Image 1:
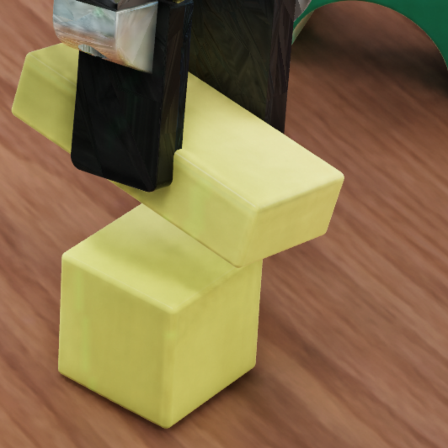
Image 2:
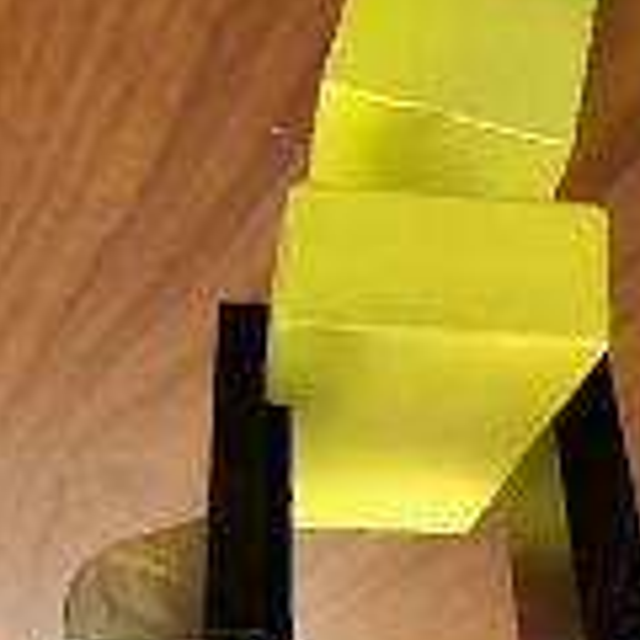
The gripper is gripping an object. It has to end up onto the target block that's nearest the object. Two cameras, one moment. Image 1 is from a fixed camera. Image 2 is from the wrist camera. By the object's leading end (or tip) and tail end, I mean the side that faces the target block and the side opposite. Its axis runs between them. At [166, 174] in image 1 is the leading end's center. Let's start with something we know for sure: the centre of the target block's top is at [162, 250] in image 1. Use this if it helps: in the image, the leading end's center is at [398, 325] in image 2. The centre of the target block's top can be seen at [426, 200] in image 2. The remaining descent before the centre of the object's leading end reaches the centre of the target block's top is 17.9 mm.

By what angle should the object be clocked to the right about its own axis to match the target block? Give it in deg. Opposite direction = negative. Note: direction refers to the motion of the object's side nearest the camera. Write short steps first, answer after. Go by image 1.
Across its leading end, its midline runs from [54, 99] to [283, 253]
Matched to the target block, that would run from [53, 99] to [284, 253]
So it's rolled about 1° to the left
So: +1
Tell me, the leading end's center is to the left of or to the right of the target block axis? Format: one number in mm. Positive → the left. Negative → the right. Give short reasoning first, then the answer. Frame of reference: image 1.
Leading end at [166, 174], target block at [162, 250]
Gap along the axis ≈ 17.9 mm
Pushed straight on, it lands at [163, 249]
Its miss has a component of 0.1 px to the right
Scale that way ≈ 5.07 px/mm
Offset = 0.1 / 5.07 = 0.0 mm
So: 0.0
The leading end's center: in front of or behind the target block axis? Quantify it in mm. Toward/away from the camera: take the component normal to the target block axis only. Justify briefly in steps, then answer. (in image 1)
Image 1: leading end at [166, 174], target block at [162, 250]
Image 2: leading end at [398, 325], target block at [426, 200]
Let g be the gap along the axis, d the offset away from image 1's camera, and s the offset to the right in image 1
s ≈ 0.0 mm
In image 1 it looks 14.7 mm out along the axis: 0.81 g + 0.58 d = 14.7
In image 2 it looks 14.0 mm out along the axis: 0.78 g - 0.37 d + 0.5 s = 14.0
Solving: g = 18.0 mm, d = 0.2 mm
So: behind, 0.2 mm
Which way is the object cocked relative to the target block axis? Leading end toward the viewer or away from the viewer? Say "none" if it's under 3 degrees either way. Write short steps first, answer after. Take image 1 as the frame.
Leading end at [166, 174]
10 mm back along its center line: [180, 131]
If it were straight, that would be at [168, 132]
The difference has a component of 2.5 px away from the viewer
At about 2.86 px/mm, that's 2.5 / 2.86 = 0.9 mm
Its tail end leans asin(0.9 / 10) = 5° that way, so its leading end points toward the viewer
So: toward
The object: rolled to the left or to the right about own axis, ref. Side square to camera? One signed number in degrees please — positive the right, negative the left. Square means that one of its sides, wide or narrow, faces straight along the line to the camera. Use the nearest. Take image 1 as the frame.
-31
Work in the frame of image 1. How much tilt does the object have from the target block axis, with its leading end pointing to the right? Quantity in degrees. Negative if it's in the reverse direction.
-14
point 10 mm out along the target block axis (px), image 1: [164, 208]
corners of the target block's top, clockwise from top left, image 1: [58, 251], [153, 191], [266, 248], [173, 312]
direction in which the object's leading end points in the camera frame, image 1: [-0.28, 0.83, 0.49]
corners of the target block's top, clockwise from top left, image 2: [318, 85], [579, 151], [517, 297], [295, 242]
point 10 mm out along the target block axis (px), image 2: [410, 268]
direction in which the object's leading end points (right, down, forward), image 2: [-0.01, -0.90, 0.43]
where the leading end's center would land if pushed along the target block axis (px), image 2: [427, 200]
